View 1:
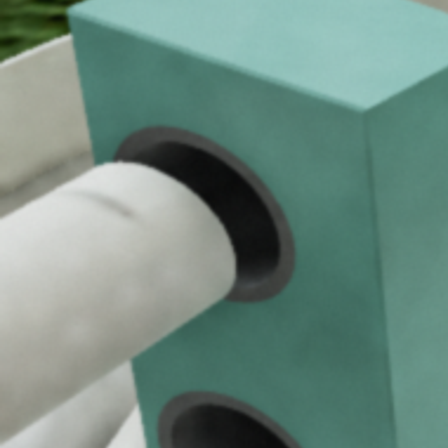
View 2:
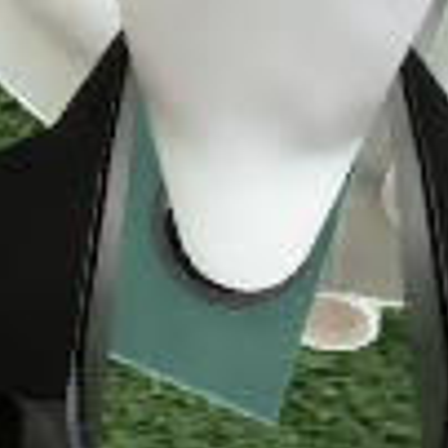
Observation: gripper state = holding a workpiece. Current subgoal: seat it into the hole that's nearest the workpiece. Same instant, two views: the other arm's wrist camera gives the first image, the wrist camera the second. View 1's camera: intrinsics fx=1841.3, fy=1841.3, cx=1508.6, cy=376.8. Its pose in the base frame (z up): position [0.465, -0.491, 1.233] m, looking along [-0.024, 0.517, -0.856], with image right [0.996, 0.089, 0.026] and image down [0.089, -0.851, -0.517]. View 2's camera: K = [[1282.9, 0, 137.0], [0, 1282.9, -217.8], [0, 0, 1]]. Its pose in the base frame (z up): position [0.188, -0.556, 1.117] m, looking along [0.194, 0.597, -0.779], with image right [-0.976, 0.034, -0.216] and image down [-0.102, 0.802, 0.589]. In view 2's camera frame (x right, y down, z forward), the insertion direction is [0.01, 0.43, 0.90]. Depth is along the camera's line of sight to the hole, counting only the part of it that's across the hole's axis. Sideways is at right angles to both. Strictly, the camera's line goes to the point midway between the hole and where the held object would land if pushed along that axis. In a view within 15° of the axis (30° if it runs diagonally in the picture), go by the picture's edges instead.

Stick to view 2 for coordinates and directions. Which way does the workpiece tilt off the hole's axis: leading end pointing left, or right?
Right
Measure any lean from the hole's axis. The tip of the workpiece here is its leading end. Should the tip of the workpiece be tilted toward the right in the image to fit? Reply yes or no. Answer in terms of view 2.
no
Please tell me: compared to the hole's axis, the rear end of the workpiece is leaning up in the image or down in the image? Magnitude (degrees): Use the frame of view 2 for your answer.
Up, 1°
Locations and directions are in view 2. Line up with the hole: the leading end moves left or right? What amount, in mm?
Left, 2.2 mm
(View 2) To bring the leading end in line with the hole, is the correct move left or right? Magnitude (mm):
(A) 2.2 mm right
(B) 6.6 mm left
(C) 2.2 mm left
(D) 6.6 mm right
C
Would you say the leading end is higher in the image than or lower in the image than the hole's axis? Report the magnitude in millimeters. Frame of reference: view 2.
Lower, 0.2 mm
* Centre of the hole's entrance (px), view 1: (204, 216)
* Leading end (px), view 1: (158, 235)
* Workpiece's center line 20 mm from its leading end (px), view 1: (71, 287)
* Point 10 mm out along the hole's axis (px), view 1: (160, 240)
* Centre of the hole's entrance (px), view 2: (233, 219)
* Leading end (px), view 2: (245, 216)
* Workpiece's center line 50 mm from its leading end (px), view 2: (249, 177)
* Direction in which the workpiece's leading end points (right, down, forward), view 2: [0.06, 0.44, 0.90]
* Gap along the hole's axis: 8.2 mm
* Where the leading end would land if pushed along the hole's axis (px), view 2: (243, 220)
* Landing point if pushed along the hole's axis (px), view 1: (193, 215)
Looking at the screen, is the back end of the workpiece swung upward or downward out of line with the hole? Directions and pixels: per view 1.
downward
